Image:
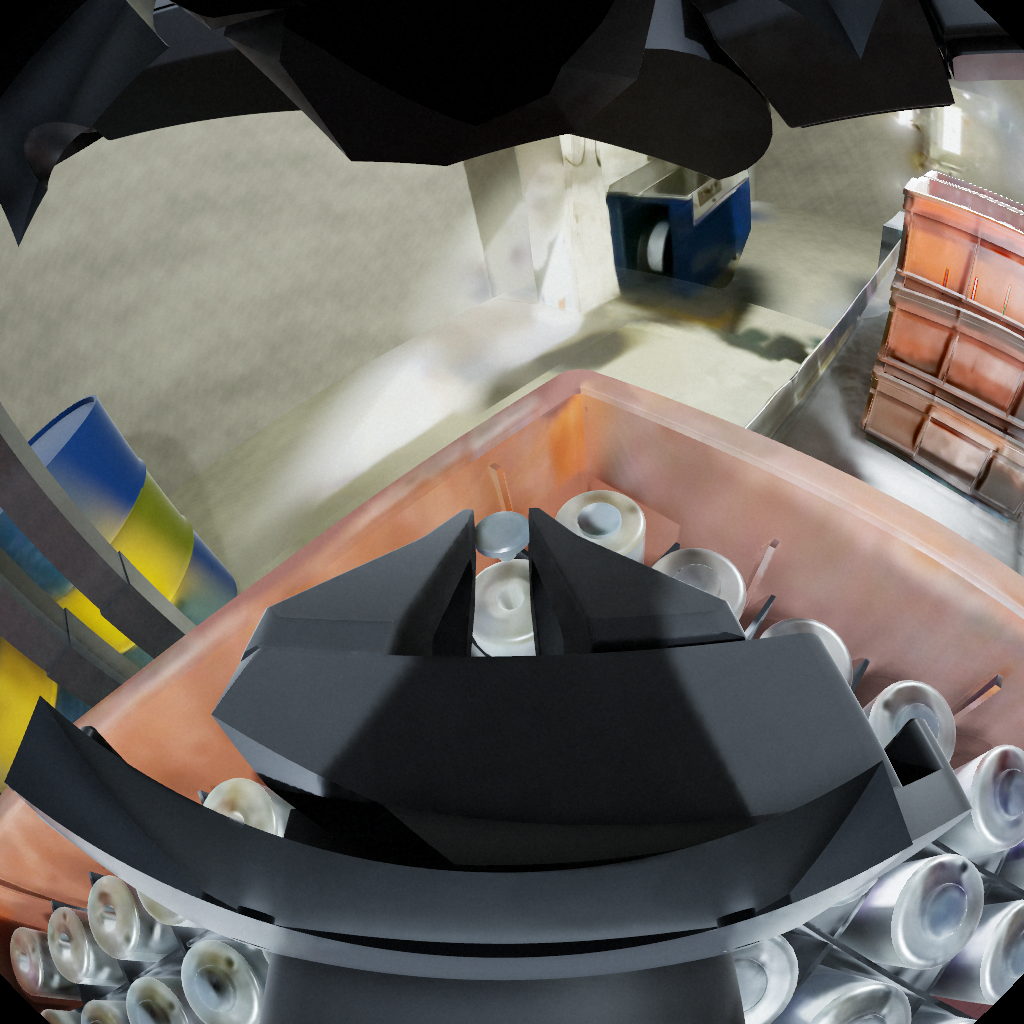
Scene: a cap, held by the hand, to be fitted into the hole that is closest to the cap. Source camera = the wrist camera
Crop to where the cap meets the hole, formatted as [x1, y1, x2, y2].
[440, 490, 600, 650]
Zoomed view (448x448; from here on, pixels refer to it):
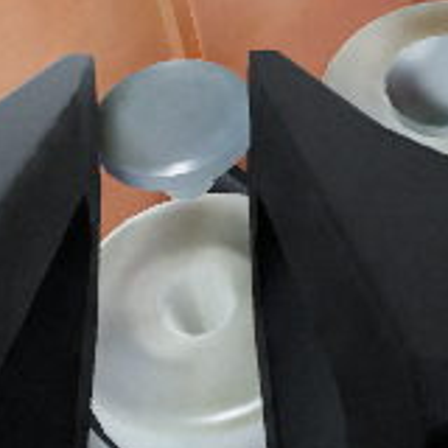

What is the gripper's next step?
Tilt the cap's rear end 4° to the near side, pivoting on its leading end. Move the cap 3.1 mm left and 3.7 mm to the far side. Then guide it straight in.

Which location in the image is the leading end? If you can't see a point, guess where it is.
(188, 180)

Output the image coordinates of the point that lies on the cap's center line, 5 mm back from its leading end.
(179, 145)

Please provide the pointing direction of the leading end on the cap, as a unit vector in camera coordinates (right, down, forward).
[0.17, 0.74, 0.65]

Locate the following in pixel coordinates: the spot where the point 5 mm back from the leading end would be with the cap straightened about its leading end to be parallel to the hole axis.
(178, 148)

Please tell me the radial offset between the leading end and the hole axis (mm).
4.8 mm
